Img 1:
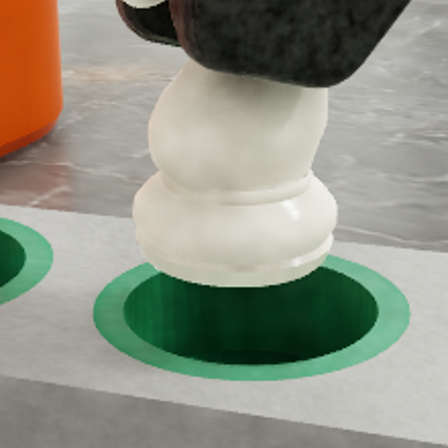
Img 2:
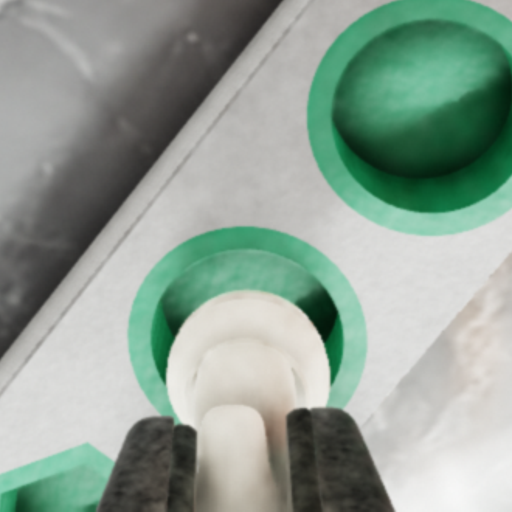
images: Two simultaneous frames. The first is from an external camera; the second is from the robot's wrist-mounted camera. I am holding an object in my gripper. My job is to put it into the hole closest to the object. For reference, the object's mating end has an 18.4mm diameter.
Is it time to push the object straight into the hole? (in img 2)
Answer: Not yet. Tilt the object's rear end 2 degrees toward the camera, pivoting on its leading end. Then push it straight in.
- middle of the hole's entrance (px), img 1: x=249, y=306
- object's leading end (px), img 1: x=232, y=251
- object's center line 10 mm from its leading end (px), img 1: x=236, y=147
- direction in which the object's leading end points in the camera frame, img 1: [0.01, 0.90, 0.43]
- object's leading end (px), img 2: x=249, y=355
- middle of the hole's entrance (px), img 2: x=246, y=340
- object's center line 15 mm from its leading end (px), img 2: x=244, y=444
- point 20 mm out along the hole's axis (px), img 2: x=239, y=448
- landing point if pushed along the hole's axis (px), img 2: x=251, y=329
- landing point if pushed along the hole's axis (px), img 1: x=232, y=307
